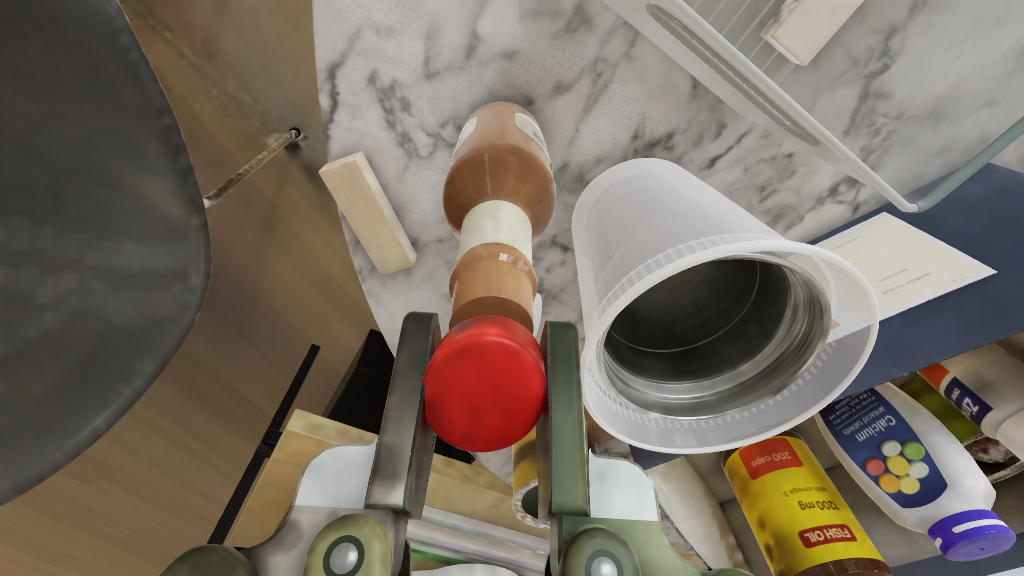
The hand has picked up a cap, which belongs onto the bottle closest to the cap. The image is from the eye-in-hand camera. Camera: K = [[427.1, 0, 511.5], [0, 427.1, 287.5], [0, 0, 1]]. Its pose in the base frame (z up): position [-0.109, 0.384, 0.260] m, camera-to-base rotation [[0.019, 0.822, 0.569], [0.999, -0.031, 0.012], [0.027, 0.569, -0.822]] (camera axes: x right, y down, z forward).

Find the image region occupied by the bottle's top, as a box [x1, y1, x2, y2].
[448, 295, 534, 361]

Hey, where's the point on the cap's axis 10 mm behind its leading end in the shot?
(487, 392)

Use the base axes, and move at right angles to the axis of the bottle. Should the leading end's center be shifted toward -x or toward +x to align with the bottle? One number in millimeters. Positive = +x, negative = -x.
6

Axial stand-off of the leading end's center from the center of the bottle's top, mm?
20 mm

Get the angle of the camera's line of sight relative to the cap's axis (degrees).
25.9

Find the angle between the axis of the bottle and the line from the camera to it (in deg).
40.4

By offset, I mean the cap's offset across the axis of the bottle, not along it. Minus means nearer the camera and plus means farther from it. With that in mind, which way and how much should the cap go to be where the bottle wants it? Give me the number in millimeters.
+6 mm

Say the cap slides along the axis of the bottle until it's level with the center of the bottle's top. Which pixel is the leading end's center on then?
(489, 313)

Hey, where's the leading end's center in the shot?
(488, 369)

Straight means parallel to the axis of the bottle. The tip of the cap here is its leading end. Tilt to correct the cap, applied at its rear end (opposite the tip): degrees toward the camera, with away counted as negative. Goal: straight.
-19.6°

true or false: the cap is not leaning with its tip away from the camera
false

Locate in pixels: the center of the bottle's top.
(491, 330)

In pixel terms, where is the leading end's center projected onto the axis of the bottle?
(490, 387)

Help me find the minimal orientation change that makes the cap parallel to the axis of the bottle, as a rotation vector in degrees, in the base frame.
[1, 20, 0]

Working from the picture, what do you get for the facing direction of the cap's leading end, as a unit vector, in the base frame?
[0.34, -0.01, -0.94]

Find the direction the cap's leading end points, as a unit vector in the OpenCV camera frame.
[-0.03, -0.26, 0.97]

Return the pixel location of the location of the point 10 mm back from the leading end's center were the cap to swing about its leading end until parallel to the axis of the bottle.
(487, 406)
